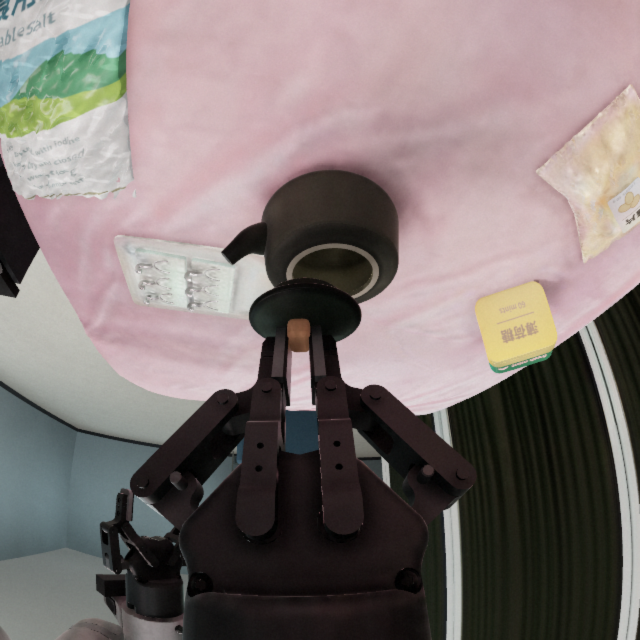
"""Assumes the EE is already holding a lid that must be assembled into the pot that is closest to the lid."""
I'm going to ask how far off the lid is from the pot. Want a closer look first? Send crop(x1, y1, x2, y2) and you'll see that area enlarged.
crop(200, 160, 460, 420)
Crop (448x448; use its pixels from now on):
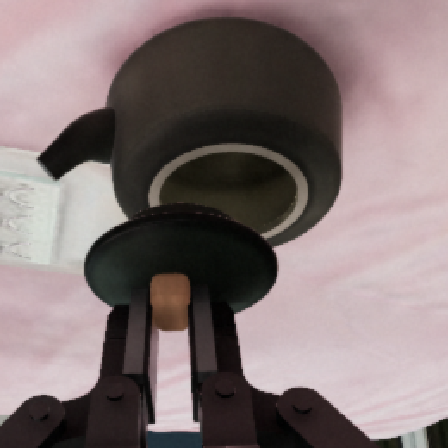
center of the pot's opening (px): (229, 200)
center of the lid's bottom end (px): (181, 244)
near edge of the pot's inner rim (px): (230, 151)
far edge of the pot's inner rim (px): (227, 241)
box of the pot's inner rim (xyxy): [159, 152, 298, 240]
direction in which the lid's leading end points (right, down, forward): [-0.03, -0.85, 0.53]
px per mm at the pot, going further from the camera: 1.7
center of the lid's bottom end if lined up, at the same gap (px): (232, 259)
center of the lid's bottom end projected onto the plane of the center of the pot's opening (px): (181, 184)
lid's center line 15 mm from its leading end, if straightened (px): (180, 284)

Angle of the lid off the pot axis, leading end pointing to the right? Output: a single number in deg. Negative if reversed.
-0.6

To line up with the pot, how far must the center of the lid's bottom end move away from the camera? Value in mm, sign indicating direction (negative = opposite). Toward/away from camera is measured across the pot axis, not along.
9.8

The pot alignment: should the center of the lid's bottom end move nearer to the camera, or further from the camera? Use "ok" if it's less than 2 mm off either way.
further
